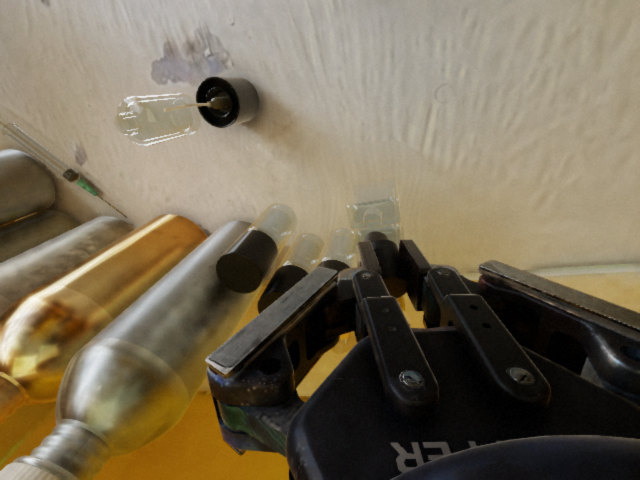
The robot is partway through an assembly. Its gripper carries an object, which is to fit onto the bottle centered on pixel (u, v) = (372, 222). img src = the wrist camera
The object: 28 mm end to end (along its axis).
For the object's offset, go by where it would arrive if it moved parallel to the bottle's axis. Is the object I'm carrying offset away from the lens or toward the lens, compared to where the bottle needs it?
It's offset away from the lens.
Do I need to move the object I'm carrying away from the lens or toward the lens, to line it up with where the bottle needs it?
I need to move it toward the lens.
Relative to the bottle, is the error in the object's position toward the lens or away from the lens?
Away from the lens
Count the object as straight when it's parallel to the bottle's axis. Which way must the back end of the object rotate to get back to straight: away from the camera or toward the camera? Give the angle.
Toward the camera, 16°
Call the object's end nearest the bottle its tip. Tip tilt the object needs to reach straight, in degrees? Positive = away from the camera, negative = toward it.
+16°
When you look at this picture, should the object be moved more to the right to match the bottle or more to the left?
left
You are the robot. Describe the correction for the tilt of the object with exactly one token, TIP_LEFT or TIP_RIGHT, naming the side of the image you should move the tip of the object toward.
TIP_RIGHT
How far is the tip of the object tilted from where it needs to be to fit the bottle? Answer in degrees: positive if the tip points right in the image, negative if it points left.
-11°
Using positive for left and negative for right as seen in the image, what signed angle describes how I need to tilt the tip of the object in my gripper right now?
-11°
